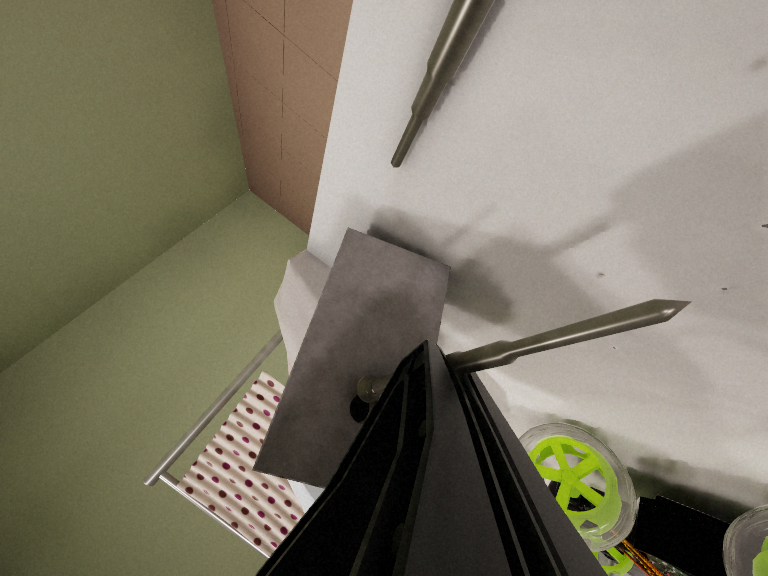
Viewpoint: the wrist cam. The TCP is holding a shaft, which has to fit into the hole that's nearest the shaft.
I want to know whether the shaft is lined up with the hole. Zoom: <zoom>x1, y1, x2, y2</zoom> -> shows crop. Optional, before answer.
<zoom>310, 330, 420, 440</zoom>
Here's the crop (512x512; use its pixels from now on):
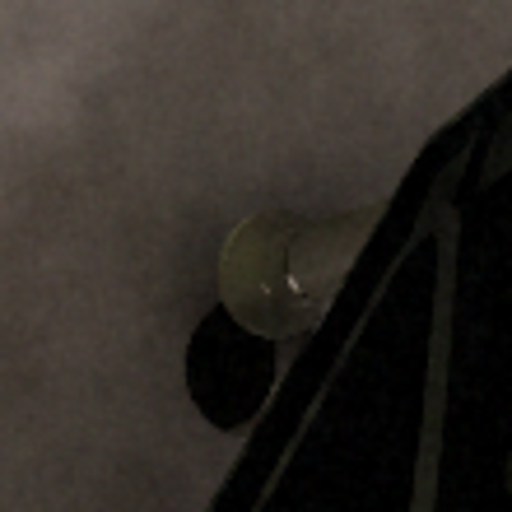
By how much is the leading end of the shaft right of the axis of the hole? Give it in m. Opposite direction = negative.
0.000
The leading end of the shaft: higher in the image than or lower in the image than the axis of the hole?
higher
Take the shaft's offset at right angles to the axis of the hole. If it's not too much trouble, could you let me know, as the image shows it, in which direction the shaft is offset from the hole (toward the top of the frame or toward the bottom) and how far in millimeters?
Toward the top of the frame, 7 mm
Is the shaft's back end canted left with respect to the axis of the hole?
no
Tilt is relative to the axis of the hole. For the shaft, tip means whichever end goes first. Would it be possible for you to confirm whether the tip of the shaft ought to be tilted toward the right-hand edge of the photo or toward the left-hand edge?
It ought to be tilted toward the right-hand edge.
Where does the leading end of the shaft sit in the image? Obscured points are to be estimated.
(270, 274)
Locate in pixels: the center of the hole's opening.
(250, 364)
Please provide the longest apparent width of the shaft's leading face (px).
124 px
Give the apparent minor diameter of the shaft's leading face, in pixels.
109 px
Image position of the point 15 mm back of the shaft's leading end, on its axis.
(344, 254)
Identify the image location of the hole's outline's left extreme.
(184, 364)
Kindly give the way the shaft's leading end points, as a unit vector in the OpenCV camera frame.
[-0.42, 0.39, 0.82]
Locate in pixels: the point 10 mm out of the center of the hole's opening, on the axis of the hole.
(275, 363)
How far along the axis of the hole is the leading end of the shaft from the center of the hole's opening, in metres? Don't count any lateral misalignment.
Hard to tell when looking along the axis: about 0.000 to 0.011 m. A side view would help.
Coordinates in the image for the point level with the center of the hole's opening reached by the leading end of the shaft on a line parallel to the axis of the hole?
(257, 278)
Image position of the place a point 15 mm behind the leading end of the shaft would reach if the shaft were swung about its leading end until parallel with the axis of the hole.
(313, 261)
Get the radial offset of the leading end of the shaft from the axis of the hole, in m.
0.007 m
